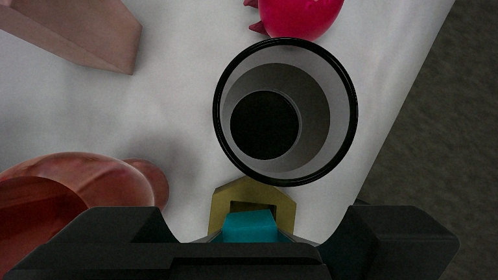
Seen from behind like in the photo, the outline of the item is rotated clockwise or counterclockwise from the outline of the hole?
counterclockwise
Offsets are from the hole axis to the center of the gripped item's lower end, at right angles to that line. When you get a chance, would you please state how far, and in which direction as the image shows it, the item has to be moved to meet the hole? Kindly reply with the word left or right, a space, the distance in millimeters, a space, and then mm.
right 2.3 mm
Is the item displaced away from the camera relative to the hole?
Yes
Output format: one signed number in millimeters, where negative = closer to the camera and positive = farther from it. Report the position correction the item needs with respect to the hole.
-4.5
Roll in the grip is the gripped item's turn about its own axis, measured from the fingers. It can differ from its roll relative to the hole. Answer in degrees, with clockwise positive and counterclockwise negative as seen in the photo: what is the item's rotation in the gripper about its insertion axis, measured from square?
-4.6°
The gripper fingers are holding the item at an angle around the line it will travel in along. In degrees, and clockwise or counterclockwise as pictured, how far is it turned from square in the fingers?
4.6 degrees, counterclockwise
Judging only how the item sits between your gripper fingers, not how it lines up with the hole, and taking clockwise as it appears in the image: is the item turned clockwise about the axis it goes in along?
No
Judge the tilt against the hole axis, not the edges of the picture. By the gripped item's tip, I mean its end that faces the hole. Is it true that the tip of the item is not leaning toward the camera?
Yes
